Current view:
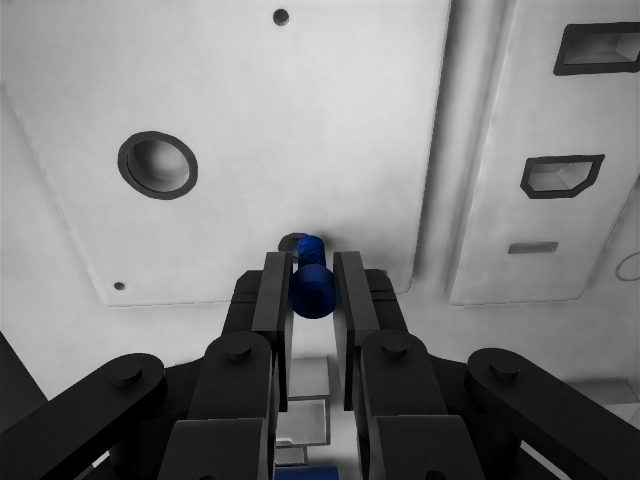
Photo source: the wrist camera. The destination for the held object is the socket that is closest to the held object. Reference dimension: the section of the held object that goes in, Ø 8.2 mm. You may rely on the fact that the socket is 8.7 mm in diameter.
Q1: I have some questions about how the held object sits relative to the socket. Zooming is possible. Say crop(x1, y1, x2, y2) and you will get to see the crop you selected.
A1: crop(250, 200, 400, 350)
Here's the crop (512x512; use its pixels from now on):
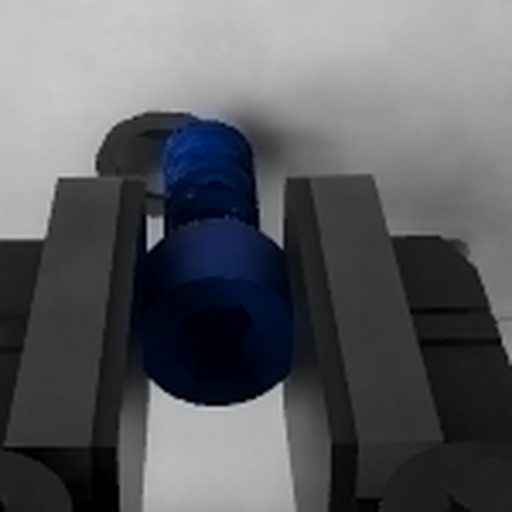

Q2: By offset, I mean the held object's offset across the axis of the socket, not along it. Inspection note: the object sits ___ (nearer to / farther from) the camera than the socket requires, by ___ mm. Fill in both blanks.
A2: Nearer to, 4 mm

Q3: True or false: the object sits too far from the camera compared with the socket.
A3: False

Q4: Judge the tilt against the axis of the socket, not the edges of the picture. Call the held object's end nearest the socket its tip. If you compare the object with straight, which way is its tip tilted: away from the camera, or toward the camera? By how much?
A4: Away from the camera, 8 degrees

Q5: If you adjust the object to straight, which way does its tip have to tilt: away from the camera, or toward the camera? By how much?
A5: Toward the camera, 8 degrees

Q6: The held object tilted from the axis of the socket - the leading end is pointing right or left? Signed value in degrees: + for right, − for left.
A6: 0

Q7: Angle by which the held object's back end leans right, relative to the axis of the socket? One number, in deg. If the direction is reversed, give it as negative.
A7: 0

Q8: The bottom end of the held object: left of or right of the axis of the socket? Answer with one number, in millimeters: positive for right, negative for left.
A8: 4

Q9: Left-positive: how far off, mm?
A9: -4 mm
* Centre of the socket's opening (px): [161, 164]
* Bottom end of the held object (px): [208, 156]
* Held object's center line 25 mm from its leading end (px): [217, 321]
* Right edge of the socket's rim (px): [208, 163]
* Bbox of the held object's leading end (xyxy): [162, 116, 253, 194]
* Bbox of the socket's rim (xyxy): [115, 129, 206, 199]
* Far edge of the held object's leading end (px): [209, 194]
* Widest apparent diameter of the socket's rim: 91 px
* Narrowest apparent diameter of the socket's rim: 70 px
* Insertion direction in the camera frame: [-0.05, -0.62, 0.78]
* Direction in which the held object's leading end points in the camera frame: [-0.04, -0.51, 0.86]
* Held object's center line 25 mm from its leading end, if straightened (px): [217, 354]
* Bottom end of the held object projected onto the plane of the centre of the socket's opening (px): [206, 127]
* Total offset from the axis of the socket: 6 mm
